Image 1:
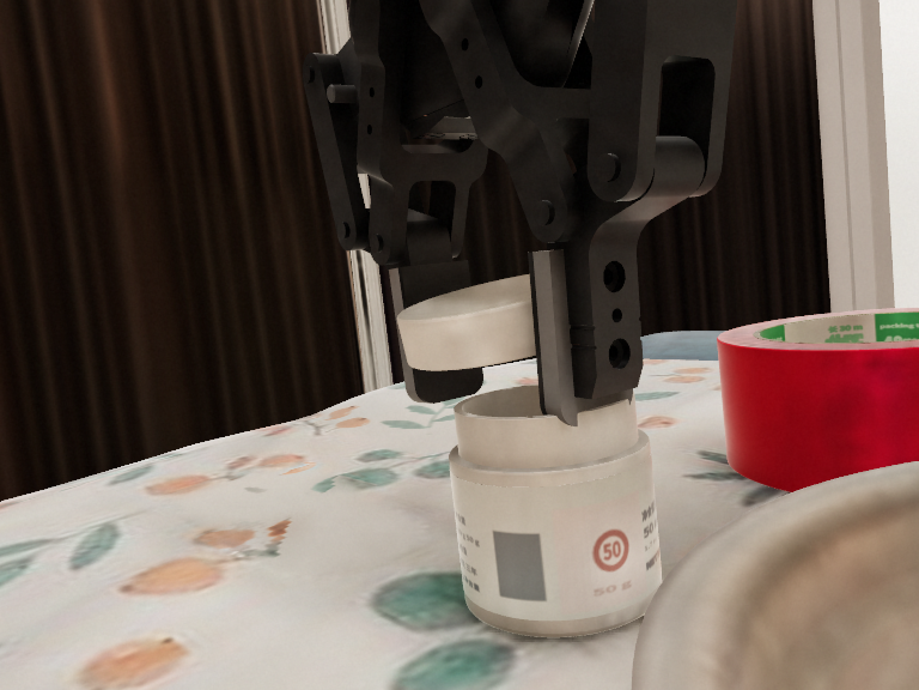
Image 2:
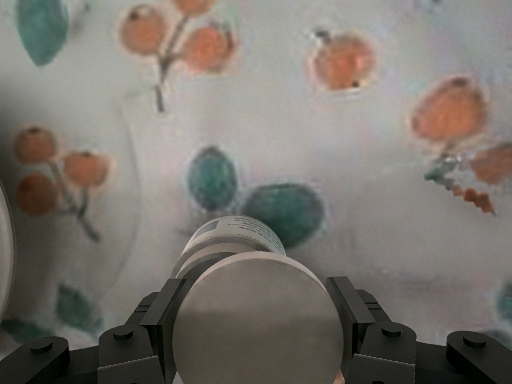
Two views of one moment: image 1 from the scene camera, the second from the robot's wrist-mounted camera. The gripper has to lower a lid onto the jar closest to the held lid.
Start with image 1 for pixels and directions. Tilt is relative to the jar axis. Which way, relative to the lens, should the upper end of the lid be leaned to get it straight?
Away from the lens
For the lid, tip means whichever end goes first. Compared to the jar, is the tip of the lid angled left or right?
Right.
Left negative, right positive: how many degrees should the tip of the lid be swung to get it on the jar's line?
-6°
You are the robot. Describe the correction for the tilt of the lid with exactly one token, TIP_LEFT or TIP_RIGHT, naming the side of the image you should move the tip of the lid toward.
TIP_LEFT
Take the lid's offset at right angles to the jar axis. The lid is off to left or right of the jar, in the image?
Left
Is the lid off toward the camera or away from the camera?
away from the camera
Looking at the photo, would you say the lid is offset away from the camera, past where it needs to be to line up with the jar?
Yes
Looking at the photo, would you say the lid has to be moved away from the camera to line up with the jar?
No
